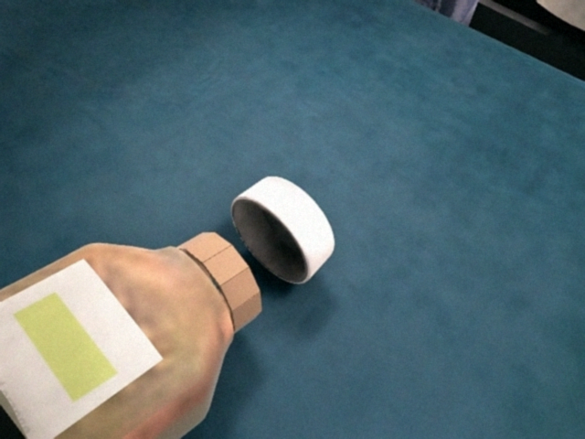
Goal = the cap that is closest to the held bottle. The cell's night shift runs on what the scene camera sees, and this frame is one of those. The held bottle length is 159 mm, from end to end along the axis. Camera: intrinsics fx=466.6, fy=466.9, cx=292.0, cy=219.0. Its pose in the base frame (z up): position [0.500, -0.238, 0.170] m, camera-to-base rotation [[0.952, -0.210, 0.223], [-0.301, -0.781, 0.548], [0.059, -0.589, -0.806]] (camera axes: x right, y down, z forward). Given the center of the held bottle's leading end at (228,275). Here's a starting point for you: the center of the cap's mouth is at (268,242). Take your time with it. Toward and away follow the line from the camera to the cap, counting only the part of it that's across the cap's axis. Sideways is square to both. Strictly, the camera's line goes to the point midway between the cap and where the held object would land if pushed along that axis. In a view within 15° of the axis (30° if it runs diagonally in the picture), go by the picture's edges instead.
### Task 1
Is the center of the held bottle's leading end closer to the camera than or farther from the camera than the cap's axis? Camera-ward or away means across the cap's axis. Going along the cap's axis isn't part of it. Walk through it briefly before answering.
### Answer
Leading end at (228,275), cap at (268,242)
Gap along the axis ≈ 20.9 mm
Pushed straight in, it lands at (269,240)
Its miss has a component of 1.9 px closer to the camera
Scale that way ≈ 1.08 px/mm
Offset = 1.9 / 1.08 = 1.8 mm
=> Closer

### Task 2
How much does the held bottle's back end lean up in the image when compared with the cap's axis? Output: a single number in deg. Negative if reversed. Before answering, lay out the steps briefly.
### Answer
Leading end at (228,275)
50 mm back along its center line: (96,361)
If it were straight, that would be at (109,380)
The difference has a component of 22.0 px up in the image
At about 3.32 px/mm, that's 22.0 / 3.32 = 6.6 mm
Its back end leans asin(6.6 / 50) = 8° that way, so its leading end points down in the image
=> 8

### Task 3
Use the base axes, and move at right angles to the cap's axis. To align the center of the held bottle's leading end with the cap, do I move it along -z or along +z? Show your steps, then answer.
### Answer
Move down in the image ≈ 0.4 mm, along [0.47, -0.79, -0.40]
Move farther from the camera ≈ 1.7 mm, along [-0.21, 0.35, -0.92]
z: 0.4 × -0.4 + 1.7 × -0.92 = -1.7 mm
=> -z

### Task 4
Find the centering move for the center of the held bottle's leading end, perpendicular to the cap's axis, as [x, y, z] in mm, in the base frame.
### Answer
[-0.2, 0.3, -1.8]

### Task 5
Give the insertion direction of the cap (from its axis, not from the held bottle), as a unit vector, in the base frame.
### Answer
[0.86, 0.51, 0.00]

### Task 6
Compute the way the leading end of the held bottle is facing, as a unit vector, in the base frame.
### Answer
[0.89, 0.43, -0.14]

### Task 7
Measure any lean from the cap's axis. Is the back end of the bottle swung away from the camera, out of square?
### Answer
No
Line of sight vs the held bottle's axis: 67°
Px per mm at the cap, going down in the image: 2.6
